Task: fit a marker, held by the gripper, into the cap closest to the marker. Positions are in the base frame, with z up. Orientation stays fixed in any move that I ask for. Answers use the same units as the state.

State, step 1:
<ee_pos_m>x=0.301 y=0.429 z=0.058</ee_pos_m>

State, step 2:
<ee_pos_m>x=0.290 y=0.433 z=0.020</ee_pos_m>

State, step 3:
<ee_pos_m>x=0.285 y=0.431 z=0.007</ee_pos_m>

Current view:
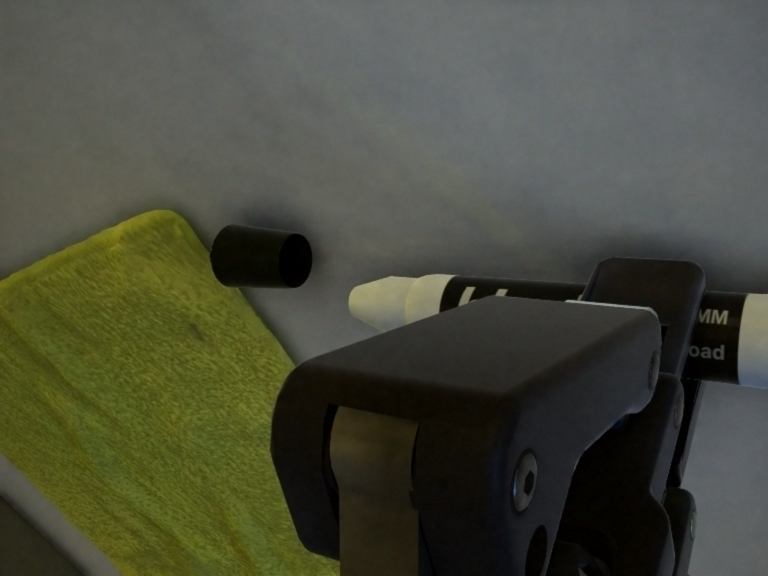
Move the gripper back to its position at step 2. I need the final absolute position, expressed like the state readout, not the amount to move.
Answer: x=0.290 y=0.433 z=0.020
